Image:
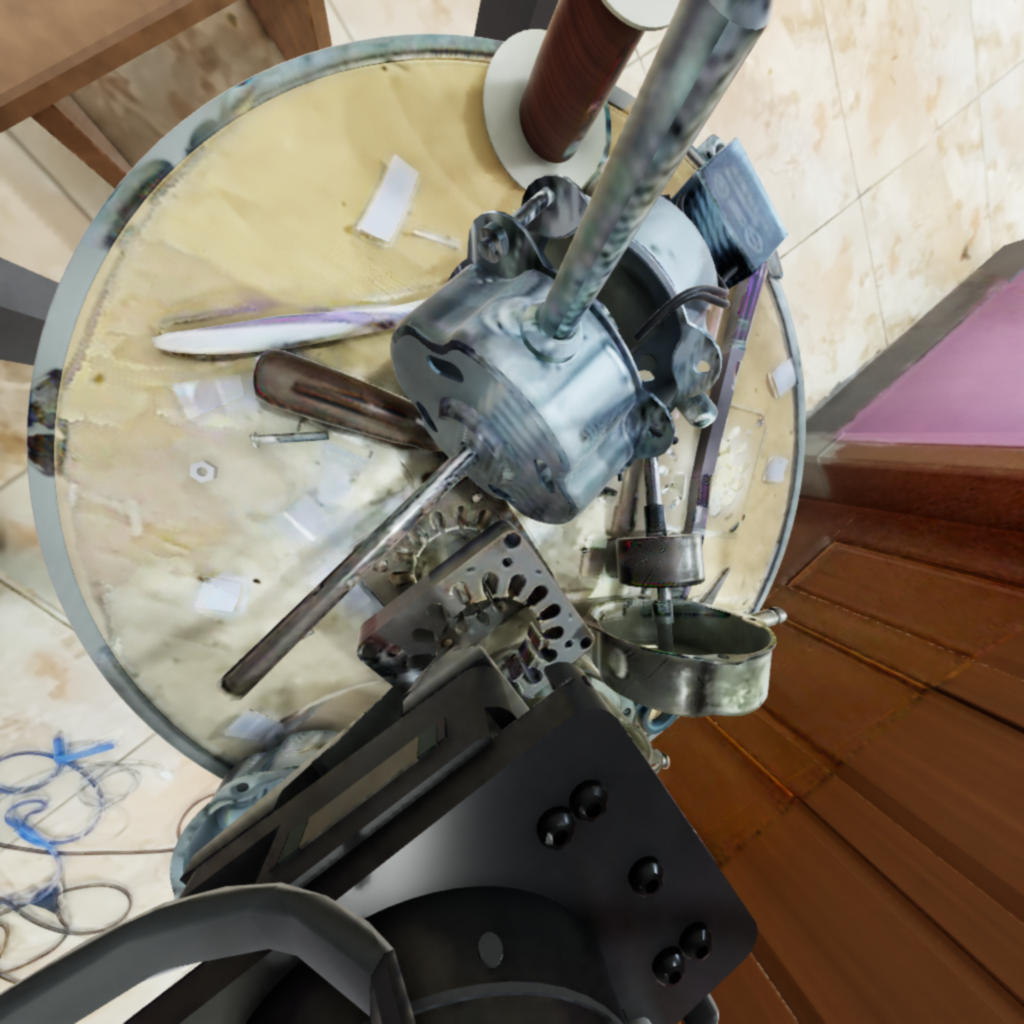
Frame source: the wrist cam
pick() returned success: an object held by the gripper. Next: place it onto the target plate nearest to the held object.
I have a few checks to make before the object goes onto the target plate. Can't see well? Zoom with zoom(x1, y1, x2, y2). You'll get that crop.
zoom(240, 360, 700, 820)
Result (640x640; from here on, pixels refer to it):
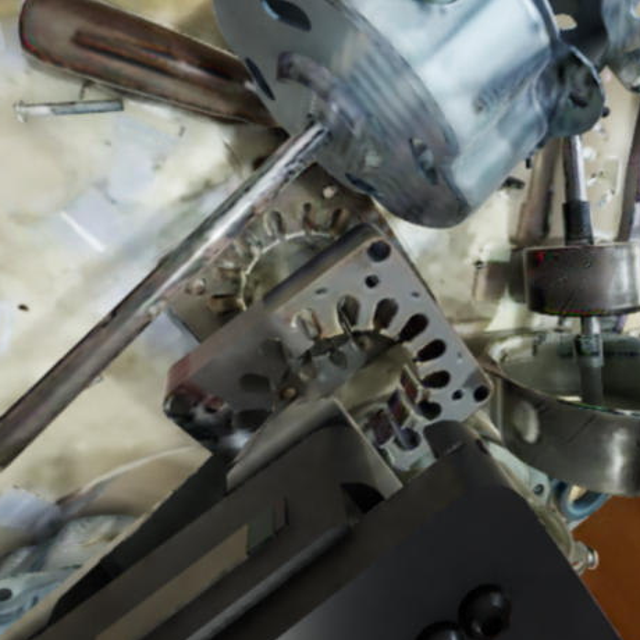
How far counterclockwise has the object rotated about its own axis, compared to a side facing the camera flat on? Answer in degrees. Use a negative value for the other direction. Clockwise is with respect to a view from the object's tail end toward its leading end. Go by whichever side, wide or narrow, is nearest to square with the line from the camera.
16
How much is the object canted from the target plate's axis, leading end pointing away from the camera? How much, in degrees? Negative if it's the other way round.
-5
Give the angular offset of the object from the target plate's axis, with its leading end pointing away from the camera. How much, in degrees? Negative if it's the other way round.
-5
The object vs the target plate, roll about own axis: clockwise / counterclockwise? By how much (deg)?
3 deg counterclockwise
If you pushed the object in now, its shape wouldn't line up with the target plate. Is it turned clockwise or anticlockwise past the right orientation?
It's turned anticlockwise past it.
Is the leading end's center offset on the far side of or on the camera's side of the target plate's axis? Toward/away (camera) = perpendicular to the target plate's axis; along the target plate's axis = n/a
Far side
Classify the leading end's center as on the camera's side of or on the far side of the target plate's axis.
Far side
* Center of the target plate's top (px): (308, 296)
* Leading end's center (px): (338, 373)
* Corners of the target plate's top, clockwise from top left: (140, 278), (339, 144), (444, 310), (280, 434)
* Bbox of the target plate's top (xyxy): [140, 144, 444, 434]
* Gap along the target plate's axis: 21 mm
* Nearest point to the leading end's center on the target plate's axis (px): (319, 321)
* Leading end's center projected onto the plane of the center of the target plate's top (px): (325, 342)
